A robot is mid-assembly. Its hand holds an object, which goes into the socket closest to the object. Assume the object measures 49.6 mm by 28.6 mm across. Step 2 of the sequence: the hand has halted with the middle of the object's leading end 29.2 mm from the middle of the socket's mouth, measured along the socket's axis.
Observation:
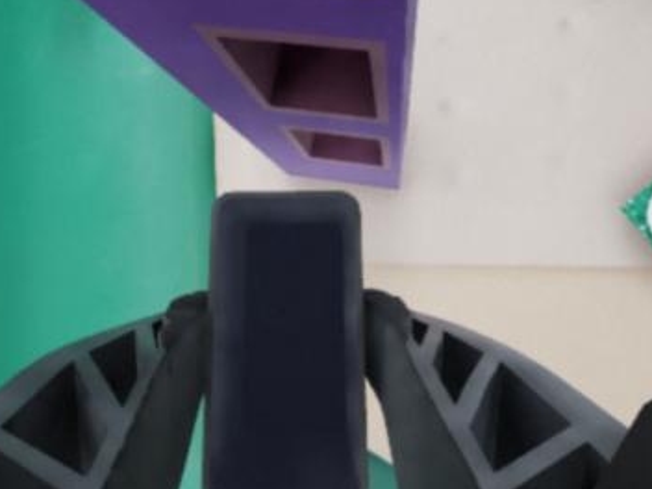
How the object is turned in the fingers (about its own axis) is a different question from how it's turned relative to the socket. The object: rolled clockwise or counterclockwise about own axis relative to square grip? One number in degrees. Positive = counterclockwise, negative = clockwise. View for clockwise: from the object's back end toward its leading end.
1

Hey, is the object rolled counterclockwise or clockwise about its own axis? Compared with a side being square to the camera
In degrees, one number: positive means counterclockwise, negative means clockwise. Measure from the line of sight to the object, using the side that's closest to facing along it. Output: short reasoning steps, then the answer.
Across its leading end, its midline runs from [233, 207] to [348, 207]
Square to the camera, that would run from [233, 207] to [347, 207]
So it's rolled about 2° counterclockwise
Answer: 2

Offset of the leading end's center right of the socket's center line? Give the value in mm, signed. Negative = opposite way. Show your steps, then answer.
Leading end at [290, 207], socket at [309, 84]
Gap along the axis ≈ 29.2 mm
Pushed straight in, it lands at [310, 88]
Its miss has a component of 1.6 px right
Scale that way ≈ 4.16 px/mm
Offset = 1.6 / 4.16 = 0.4 mm
Answer: 0.4

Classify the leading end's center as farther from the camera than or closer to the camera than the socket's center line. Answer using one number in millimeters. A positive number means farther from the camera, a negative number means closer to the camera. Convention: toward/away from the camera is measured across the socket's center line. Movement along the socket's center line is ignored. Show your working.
Leading end at [290, 207], socket at [309, 84]
Gap along the axis ≈ 29.2 mm
Pushed straight in, it lands at [310, 88]
Its miss has a component of 3.9 px farther from the camera
Scale that way ≈ 1.17 px/mm
Offset = 3.9 / 1.17 = 3.3 mm
Answer: 3.3

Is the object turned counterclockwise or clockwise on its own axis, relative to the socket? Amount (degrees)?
8° clockwise

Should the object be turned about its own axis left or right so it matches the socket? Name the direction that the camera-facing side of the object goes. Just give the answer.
left

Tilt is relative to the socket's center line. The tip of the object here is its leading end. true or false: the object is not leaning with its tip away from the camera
false

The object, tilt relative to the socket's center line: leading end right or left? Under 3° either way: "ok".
left

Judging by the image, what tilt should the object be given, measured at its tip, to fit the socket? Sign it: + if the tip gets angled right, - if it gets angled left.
9°

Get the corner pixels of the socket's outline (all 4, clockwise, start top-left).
[215, 36], [368, 50], [377, 118], [270, 106]

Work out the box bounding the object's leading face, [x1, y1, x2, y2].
[216, 190, 355, 219]

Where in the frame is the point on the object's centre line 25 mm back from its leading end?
[290, 319]

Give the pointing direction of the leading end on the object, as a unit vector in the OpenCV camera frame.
[0.00, -0.97, 0.24]

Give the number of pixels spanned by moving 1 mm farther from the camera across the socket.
1.2

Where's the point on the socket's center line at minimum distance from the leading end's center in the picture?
[289, 206]

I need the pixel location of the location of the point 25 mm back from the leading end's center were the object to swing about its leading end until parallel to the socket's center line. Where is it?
[272, 317]
